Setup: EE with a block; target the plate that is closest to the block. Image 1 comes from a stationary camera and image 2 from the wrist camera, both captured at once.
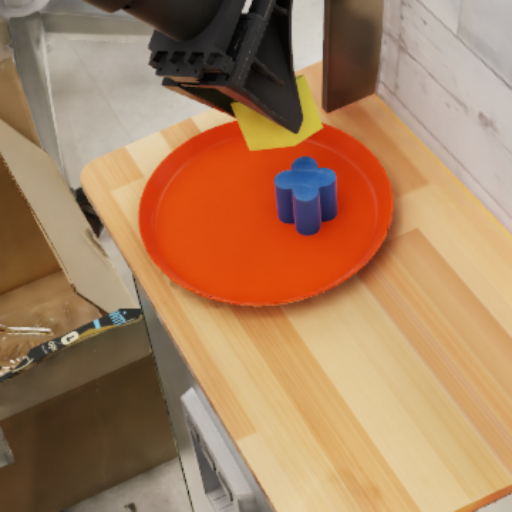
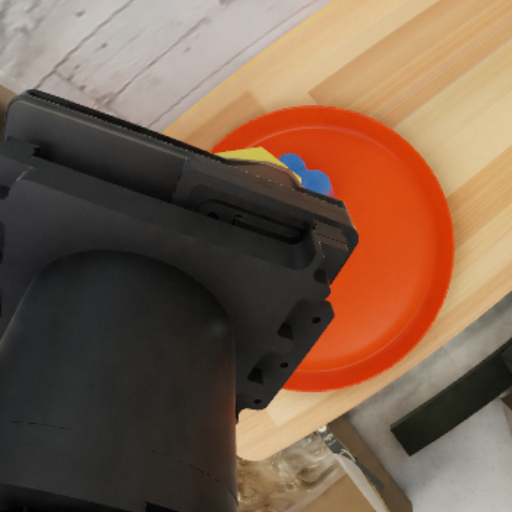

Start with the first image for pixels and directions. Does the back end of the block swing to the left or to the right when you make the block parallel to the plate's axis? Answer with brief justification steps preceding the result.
Leading end at (286, 139)
10 mm back along its center line: (281, 127)
If it were straight, that would be at (285, 129)
The difference has a component of 3.5 px to the left
At about 1.47 px/mm, that's 3.5 / 1.47 = 2.4 mm
Its back end leans asin(2.4 / 10) = 14° that way, so its leading end points to the right
So: right
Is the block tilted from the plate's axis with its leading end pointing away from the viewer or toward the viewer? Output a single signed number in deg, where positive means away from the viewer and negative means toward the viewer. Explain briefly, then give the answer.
Leading end at (286, 139)
10 mm back along its center line: (281, 127)
If it were straight, that would be at (285, 129)
The difference has a component of 4.0 px away from the viewer
At about 1.02 px/mm, that's 4.0 / 1.02 = 3.9 mm
Its back end leans asin(3.9 / 10) = 23° that way, so its leading end points toward the viewer
So: -23
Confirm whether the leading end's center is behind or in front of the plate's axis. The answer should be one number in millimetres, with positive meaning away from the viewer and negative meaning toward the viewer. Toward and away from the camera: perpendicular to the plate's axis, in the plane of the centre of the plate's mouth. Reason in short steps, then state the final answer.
Leading end at (286, 139), plate at (262, 203)
Gap along the axis ≈ 62.0 mm
Pushed straight in, it lands at (291, 198)
Its miss has a component of 2.3 px away from the viewer
Scale that way ≈ 1.01 px/mm
Offset = 2.3 / 1.01 = 2.3 mm
So: 2.3
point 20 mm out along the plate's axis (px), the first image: (260, 185)
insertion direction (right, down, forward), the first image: [0.21, 0.63, 0.75]
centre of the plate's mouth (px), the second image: (306, 246)
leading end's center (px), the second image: (276, 198)
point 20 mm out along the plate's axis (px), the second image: (301, 244)
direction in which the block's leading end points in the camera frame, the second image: [0.52, -0.21, 0.83]
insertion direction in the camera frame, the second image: [0.22, 0.12, 0.97]
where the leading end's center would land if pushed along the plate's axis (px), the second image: (296, 214)
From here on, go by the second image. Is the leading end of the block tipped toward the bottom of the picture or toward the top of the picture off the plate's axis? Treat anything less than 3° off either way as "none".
up
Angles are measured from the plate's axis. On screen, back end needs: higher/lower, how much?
Higher, 18°
